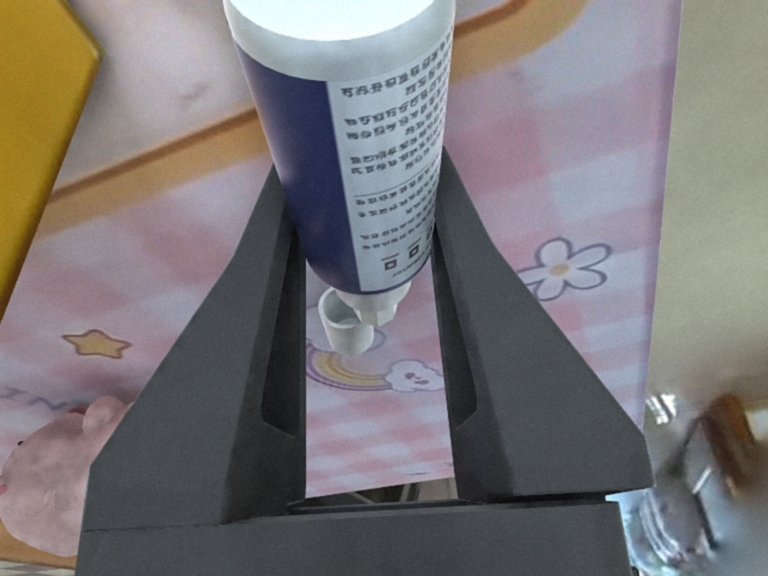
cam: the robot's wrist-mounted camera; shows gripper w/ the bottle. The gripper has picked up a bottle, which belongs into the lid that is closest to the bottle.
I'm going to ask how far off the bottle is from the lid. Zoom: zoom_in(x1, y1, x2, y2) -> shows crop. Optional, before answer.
zoom_in(270, 180, 500, 410)
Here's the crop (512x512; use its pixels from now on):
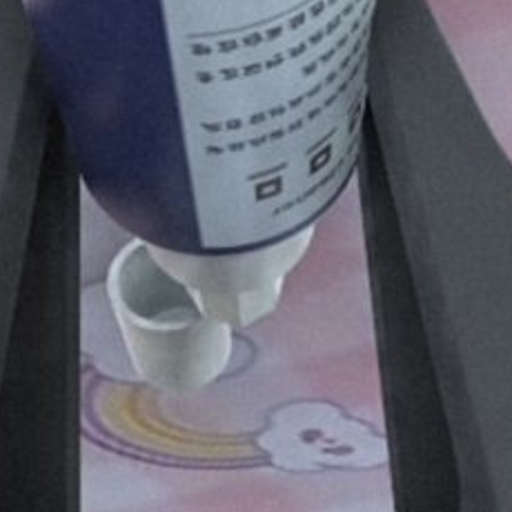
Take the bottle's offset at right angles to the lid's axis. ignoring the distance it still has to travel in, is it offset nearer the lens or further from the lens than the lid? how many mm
nearer the lens, 9 mm
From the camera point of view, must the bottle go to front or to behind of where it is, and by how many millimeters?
To behind, 9 mm
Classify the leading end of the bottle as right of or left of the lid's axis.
right
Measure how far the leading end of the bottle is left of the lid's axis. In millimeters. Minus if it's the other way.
-10
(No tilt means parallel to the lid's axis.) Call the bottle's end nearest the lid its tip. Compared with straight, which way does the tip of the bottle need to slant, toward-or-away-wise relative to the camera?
Toward the camera
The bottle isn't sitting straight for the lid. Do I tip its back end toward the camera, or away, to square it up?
Away
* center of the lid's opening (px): (167, 278)
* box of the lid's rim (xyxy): [118, 237, 218, 321]
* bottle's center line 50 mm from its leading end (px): (213, 90)
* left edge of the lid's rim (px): (116, 286)
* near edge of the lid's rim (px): (173, 321)
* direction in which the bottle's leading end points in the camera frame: [0.03, 0.43, 0.90]
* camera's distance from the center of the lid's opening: 18.6 cm
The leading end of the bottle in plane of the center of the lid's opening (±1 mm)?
no
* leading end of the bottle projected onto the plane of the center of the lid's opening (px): (239, 319)
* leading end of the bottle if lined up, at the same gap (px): (159, 239)
